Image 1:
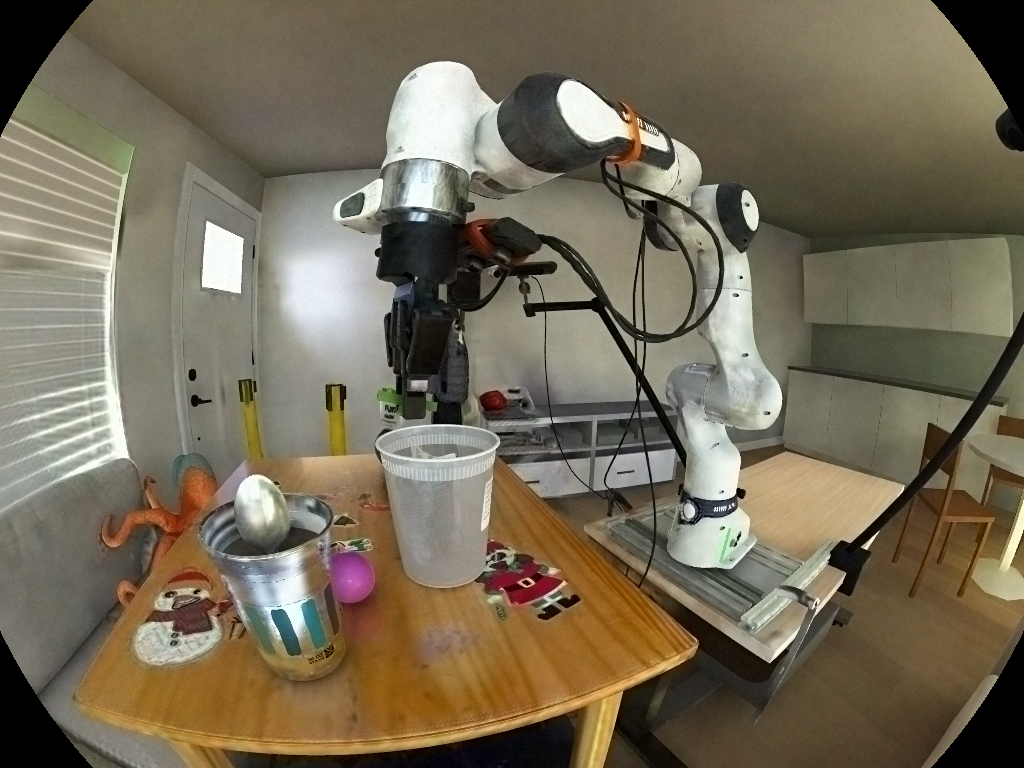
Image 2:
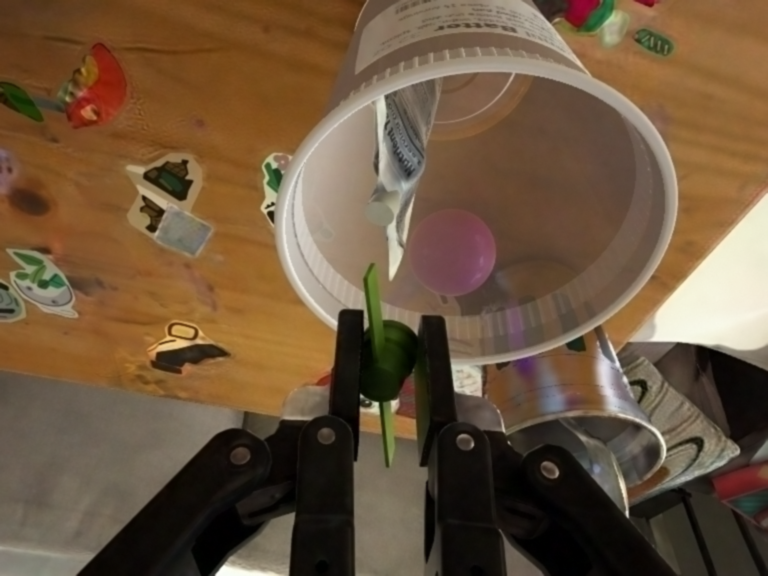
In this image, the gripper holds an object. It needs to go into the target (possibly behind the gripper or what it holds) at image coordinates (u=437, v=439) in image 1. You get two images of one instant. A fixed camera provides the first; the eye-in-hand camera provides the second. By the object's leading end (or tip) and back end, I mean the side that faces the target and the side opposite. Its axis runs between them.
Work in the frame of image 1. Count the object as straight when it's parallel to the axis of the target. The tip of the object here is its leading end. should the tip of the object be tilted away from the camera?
yes
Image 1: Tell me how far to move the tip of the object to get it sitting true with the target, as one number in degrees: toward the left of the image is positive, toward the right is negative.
-11°
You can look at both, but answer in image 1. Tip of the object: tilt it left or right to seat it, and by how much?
Right by 11°
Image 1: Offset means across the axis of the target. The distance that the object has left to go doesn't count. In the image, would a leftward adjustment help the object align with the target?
No
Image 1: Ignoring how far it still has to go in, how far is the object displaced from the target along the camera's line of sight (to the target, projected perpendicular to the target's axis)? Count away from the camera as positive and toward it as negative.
+13.6 mm
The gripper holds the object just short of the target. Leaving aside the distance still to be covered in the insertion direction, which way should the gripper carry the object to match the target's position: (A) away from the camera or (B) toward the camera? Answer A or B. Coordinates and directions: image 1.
B
